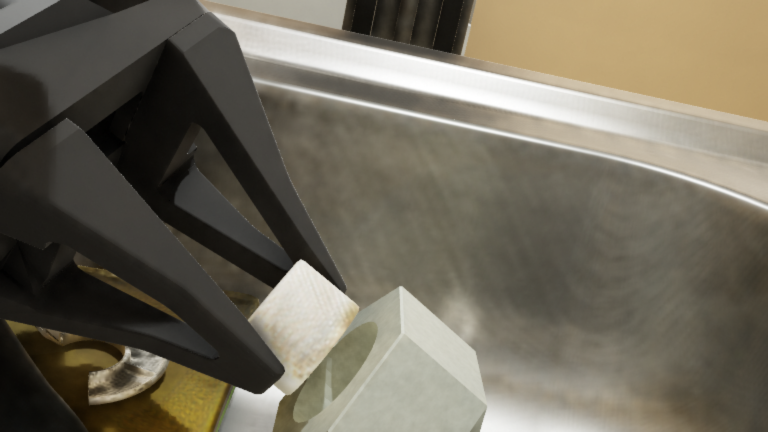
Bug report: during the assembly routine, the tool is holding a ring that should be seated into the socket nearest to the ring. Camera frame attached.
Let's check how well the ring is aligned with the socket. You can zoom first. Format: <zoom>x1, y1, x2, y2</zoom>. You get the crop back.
<zoom>230, 242, 420, 432</zoom>
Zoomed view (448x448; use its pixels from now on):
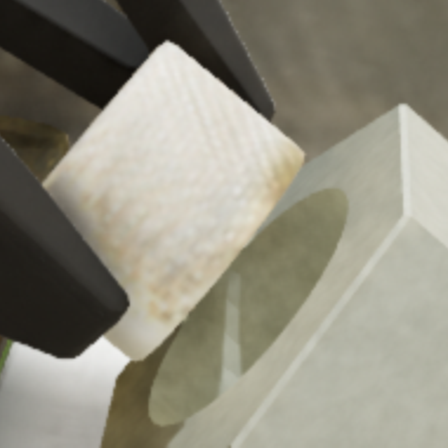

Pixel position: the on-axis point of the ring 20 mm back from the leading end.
x=82, y=142

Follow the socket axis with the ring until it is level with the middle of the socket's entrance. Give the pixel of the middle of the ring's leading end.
x=255, y=285

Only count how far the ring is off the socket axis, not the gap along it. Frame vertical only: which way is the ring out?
Toward the top

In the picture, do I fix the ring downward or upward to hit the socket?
Fix it downward in the picture.

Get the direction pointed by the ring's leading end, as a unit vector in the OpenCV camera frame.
[0.77, 0.64, 0.03]

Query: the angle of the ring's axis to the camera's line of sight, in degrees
86 degrees

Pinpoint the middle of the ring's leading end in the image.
x=222, y=257

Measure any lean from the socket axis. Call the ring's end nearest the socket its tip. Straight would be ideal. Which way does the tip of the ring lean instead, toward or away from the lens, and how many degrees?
Toward the lens, 11°

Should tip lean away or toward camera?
away

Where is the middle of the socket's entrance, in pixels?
x=247, y=303

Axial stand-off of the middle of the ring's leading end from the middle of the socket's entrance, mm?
5.0 mm
